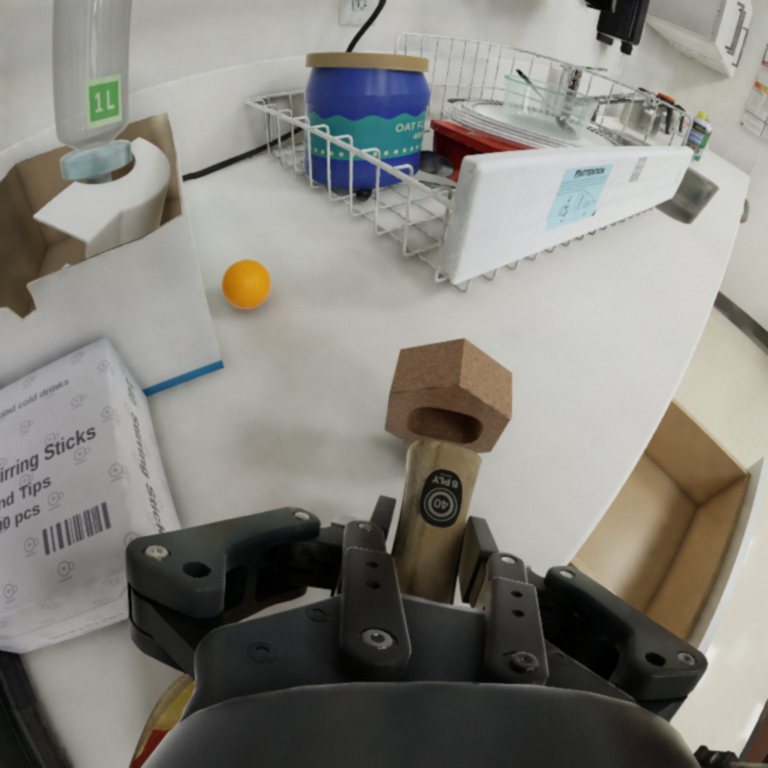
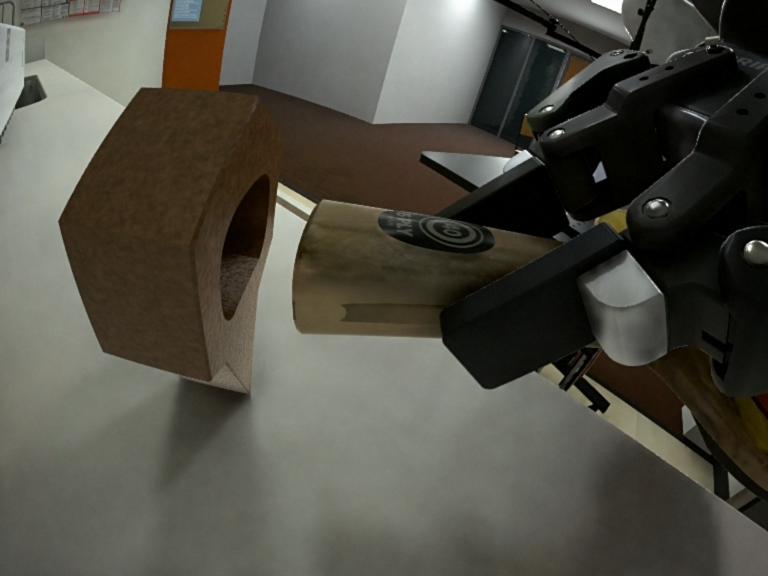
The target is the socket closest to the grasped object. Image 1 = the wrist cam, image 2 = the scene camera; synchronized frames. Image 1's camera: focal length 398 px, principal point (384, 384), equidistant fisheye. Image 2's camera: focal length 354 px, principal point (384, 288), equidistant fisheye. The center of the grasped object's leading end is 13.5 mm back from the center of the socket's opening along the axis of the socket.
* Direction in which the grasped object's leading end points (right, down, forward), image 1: [0.25, -0.67, 0.69]
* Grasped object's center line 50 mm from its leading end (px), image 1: (423, 557)
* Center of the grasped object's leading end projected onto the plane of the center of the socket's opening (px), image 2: (251, 249)
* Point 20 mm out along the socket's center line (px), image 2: (335, 256)
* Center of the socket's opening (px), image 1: (444, 425)
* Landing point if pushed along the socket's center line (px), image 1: (448, 431)
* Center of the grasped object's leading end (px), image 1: (444, 456)
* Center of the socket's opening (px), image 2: (248, 240)

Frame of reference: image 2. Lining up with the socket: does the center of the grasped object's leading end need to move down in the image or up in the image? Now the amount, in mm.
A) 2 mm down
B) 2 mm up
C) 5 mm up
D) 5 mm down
B

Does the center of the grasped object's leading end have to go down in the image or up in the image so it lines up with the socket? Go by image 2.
Up

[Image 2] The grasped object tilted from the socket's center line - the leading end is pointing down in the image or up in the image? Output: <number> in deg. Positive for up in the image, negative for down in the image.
-4

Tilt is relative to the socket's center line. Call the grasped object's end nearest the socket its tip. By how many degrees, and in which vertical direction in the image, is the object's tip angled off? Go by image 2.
4° down
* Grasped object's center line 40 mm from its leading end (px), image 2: (474, 281)

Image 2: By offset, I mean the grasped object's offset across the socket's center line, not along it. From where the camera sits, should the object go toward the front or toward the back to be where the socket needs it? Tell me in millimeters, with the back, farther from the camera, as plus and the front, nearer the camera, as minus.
-5 mm

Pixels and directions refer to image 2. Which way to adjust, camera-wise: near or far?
Near.

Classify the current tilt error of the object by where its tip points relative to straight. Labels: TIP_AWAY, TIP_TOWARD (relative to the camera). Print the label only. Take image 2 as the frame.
TIP_AWAY
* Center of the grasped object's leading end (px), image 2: (306, 260)
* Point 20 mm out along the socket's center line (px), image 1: (438, 463)
